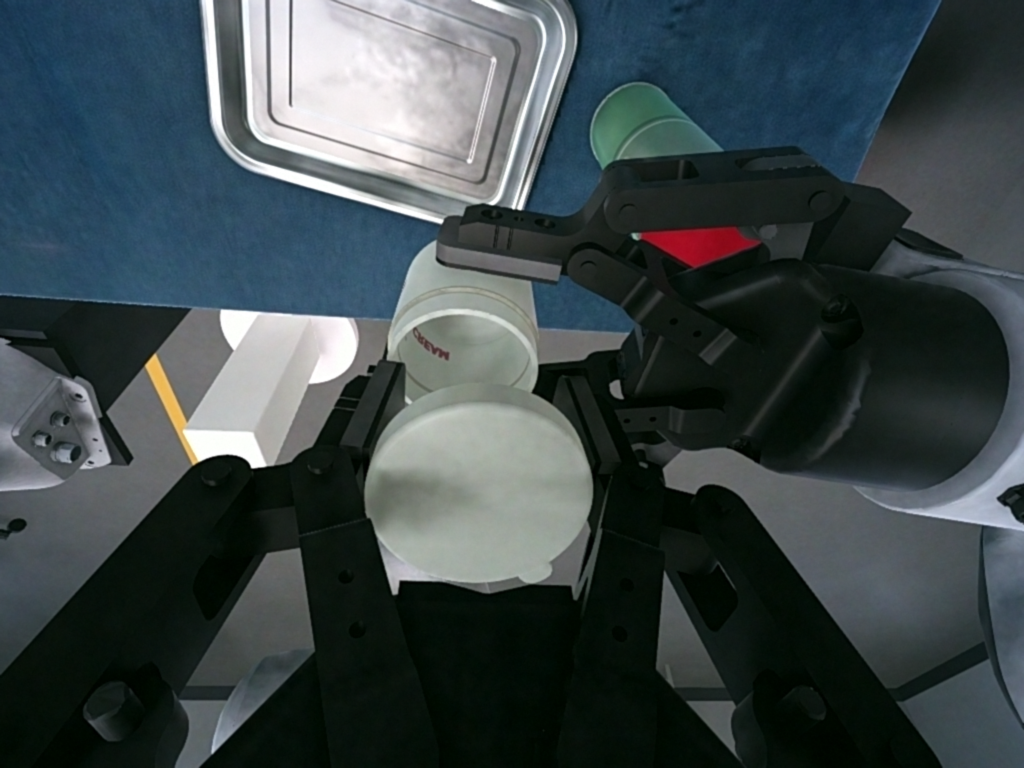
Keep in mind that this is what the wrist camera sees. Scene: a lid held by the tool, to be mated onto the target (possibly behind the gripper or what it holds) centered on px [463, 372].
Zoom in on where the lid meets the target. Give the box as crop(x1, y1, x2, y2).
crop(370, 280, 770, 680)
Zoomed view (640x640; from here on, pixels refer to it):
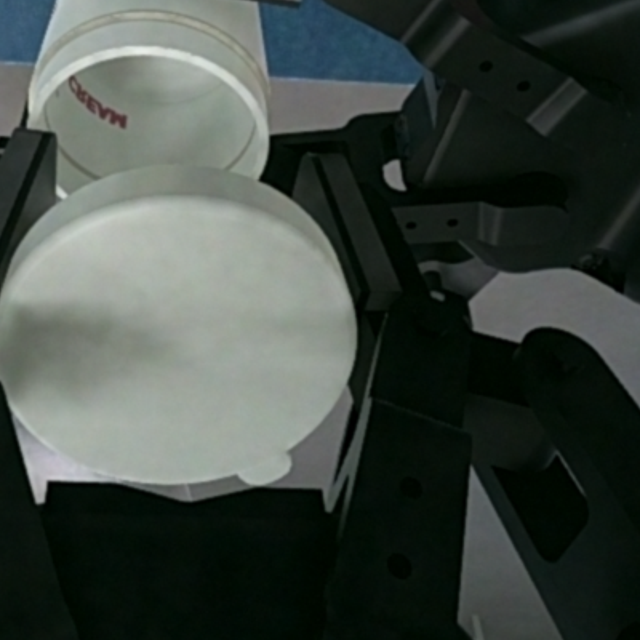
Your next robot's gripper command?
Swing the lid's tail end 15° away from the camera, pivoting on its leading end. Move the lid 6.3 mm left and 2.6 mm toward the camera. Then guide it straight on.
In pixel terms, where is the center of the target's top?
(148, 148)
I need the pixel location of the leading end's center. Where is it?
(176, 314)
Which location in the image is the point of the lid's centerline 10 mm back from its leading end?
(177, 357)
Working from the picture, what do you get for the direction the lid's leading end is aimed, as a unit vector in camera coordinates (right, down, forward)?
[-0.07, -0.46, 0.89]
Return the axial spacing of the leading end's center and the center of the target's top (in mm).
36.2 mm
